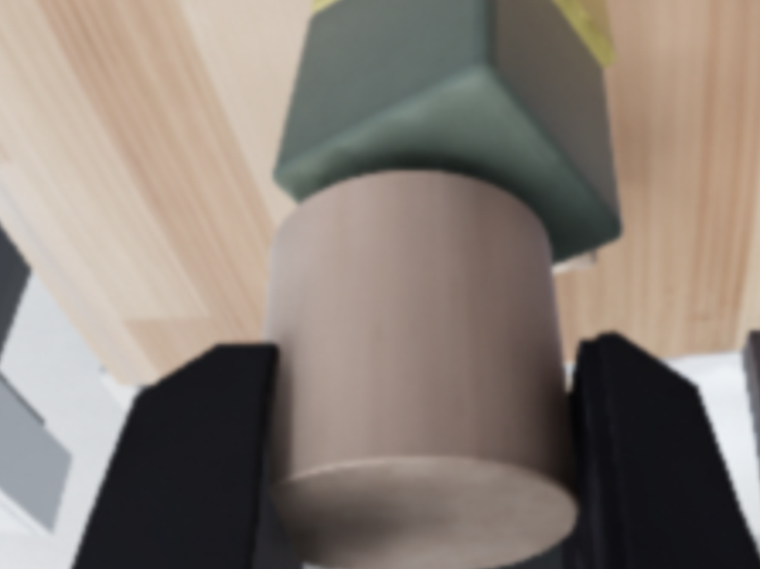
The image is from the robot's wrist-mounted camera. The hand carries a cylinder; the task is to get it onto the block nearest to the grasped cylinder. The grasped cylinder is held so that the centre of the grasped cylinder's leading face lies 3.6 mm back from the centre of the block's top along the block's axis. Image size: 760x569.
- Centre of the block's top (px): (452, 214)
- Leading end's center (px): (410, 263)
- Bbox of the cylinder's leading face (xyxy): [270, 170, 550, 336]
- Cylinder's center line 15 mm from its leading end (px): (412, 392)
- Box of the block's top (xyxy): [262, 69, 630, 321]
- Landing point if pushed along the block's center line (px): (412, 236)
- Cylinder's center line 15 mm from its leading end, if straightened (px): (400, 390)
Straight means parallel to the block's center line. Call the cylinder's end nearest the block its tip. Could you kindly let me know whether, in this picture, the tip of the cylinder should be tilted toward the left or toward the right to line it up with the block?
The tip should be tilted toward the right.
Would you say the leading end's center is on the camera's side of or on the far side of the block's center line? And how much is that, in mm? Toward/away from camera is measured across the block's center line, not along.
4 mm to the far side
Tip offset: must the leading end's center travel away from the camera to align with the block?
No
